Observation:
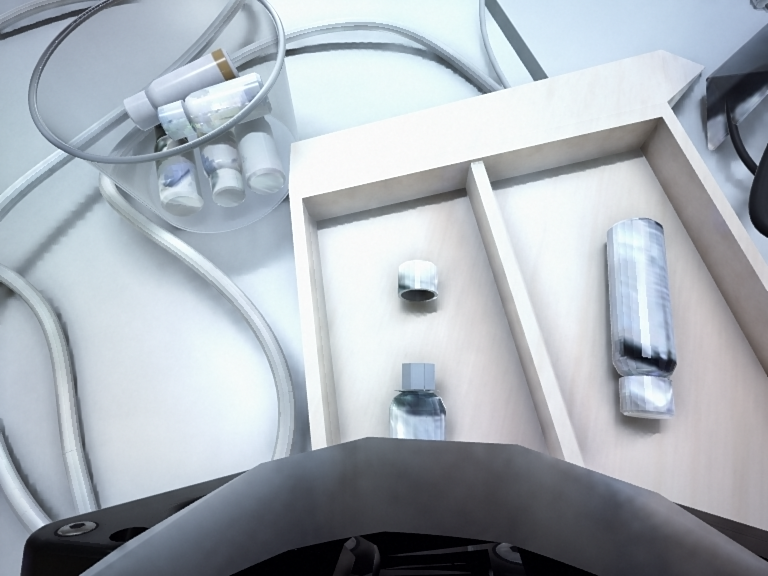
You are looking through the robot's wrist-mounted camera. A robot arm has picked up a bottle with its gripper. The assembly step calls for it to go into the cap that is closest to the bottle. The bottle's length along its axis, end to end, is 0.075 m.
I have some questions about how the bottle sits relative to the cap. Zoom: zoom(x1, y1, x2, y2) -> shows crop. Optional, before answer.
zoom(310, 250, 580, 520)
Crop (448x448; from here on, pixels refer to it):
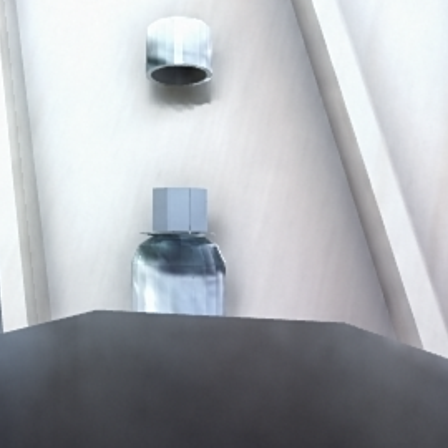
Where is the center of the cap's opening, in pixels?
[178, 75]
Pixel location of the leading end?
[180, 189]
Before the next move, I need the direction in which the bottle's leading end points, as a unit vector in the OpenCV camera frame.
[0.01, -0.97, 0.22]
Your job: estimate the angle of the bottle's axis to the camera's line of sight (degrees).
87
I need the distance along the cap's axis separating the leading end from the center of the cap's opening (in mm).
32
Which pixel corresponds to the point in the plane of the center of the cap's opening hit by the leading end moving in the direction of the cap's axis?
[179, 63]
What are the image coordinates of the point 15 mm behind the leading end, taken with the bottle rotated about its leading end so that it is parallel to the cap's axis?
[180, 254]
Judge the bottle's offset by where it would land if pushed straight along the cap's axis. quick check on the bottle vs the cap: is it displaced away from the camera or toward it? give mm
toward the camera, 9 mm
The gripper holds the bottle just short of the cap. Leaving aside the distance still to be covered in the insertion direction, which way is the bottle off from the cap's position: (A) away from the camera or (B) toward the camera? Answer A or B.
B
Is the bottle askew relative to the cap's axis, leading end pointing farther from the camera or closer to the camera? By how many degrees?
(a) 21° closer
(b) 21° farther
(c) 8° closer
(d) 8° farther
c
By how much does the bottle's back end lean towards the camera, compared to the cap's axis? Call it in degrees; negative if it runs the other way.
-8
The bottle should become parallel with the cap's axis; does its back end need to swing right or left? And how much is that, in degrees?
0°
